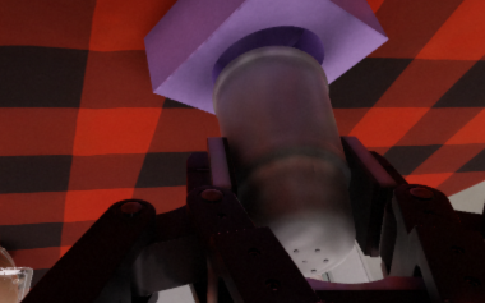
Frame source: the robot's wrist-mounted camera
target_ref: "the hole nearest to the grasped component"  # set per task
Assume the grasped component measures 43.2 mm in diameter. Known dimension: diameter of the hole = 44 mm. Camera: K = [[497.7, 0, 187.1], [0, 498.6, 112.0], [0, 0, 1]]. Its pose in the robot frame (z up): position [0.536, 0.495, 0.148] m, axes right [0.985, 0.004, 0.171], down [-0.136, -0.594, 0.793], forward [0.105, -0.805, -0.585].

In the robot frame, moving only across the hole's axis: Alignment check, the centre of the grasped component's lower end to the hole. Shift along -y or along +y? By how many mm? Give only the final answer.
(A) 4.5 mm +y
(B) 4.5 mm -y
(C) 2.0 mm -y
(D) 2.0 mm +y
A

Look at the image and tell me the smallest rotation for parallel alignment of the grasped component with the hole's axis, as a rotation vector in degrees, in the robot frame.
[13, 9, 0]

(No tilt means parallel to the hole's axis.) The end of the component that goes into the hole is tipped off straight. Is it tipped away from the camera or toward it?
away

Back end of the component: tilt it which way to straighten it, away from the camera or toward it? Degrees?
Away from the camera, 16°

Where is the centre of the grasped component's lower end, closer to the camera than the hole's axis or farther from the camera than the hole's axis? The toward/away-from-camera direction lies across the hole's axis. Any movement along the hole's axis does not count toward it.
Farther

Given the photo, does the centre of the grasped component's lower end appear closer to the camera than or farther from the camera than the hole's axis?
Farther

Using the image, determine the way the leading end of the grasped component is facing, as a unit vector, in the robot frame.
[0.16, -0.23, -0.96]

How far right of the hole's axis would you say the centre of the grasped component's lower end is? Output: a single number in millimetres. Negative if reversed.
-2.6
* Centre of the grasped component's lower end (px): (269, 92)
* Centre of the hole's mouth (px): (267, 68)
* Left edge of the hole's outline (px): (213, 88)
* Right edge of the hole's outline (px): (324, 48)
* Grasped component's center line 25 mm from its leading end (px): (279, 138)
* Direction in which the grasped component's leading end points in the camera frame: [-0.01, -0.64, 0.76]
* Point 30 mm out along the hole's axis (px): (291, 133)
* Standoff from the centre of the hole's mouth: 8.0 mm
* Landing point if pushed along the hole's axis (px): (263, 76)
